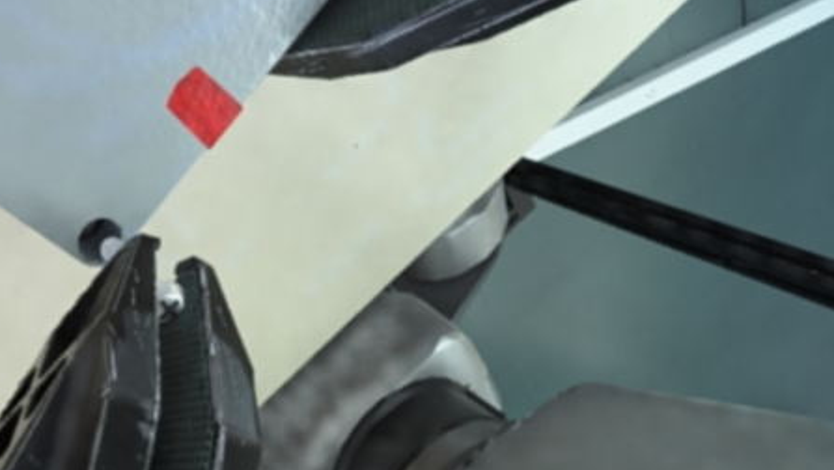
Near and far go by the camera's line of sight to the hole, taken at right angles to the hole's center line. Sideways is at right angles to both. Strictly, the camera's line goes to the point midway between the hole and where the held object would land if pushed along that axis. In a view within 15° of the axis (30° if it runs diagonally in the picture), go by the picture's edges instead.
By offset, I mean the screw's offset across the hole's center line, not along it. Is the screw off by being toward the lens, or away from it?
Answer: Away from the lens, 1.7 mm.
